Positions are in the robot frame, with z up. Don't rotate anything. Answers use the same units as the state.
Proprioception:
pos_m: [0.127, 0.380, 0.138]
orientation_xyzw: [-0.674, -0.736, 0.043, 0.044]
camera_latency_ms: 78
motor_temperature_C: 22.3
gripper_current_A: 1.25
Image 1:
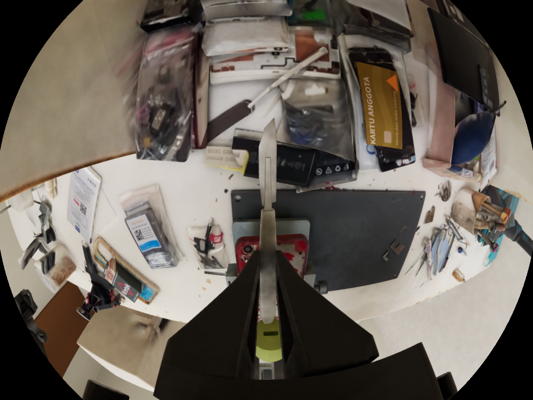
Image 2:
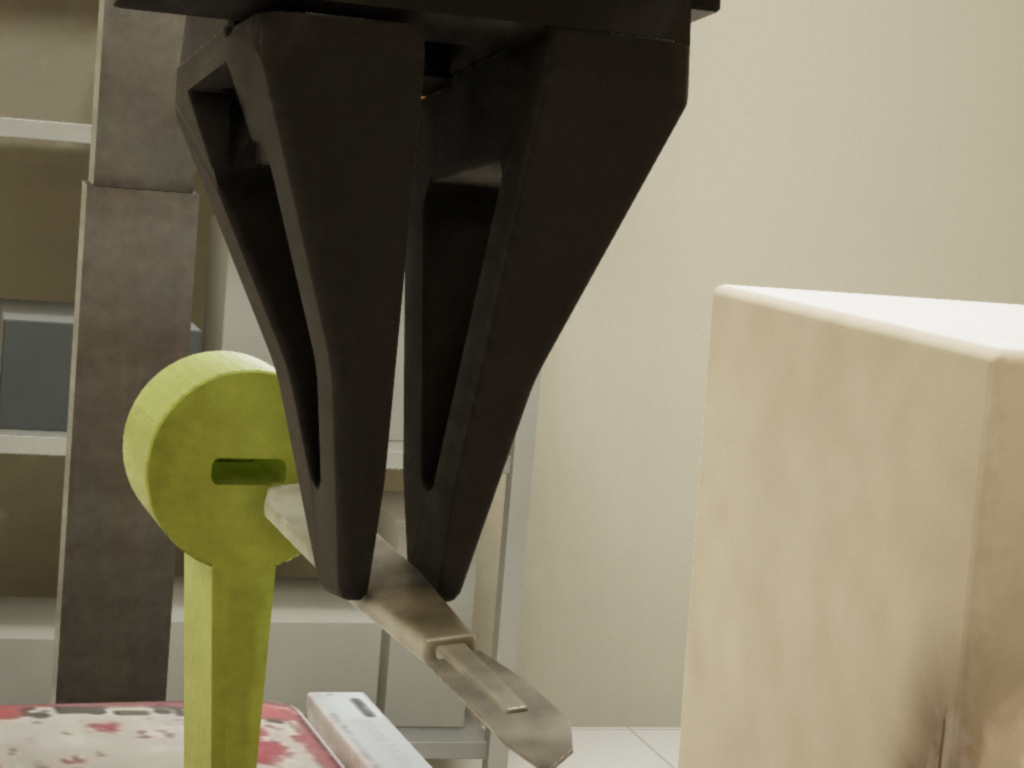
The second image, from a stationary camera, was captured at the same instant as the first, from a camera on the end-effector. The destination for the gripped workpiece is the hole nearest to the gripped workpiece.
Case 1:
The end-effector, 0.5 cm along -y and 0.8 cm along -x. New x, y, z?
[0.119, 0.375, 0.138]
